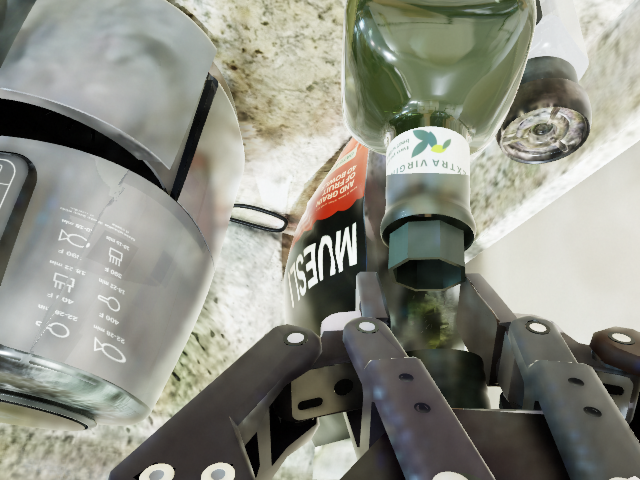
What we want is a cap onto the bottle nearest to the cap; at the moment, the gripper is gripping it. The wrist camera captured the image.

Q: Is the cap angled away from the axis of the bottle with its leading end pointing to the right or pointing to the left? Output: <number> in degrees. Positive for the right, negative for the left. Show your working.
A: Leading end at (430, 364)
10 mm back along its center line: (433, 398)
If it were straight, that would be at (430, 398)
The difference has a component of 3.6 px to the right
At about 3.5 px/mm, that's 3.6 / 3.5 = 1.0 mm
Its rear end leans asin(1.0 / 10) = 6° that way, so its leading end points to the left
Answer: -6
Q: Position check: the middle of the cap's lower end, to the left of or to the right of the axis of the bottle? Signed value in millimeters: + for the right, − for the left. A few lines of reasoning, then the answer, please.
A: Leading end at (430, 364), bottle at (427, 275)
Gap along the axis ≈ 28.4 mm
Pushed straight on, it lands at (429, 280)
Its miss has a component of 2.6 px to the right
Scale that way ≈ 3.1 px/mm
Offset = 2.6 / 3.1 = 0.8 mm
Answer: 0.8
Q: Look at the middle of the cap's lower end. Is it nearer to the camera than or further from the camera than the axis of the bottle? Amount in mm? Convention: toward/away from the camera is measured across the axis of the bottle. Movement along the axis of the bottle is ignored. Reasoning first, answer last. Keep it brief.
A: Leading end at (430, 364), bottle at (427, 275)
Gap along the axis ≈ 28.4 mm
Pushed straight on, it lands at (429, 280)
Its miss has a component of 5.7 px further from the camera
Scale that way ≈ 1.37 px/mm
Offset = 5.7 / 1.37 = 4.2 mm
Answer: 4.2 mm further
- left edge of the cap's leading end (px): (378, 366)
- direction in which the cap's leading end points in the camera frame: [0.01, -0.86, 0.51]
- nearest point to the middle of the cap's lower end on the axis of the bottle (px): (427, 360)
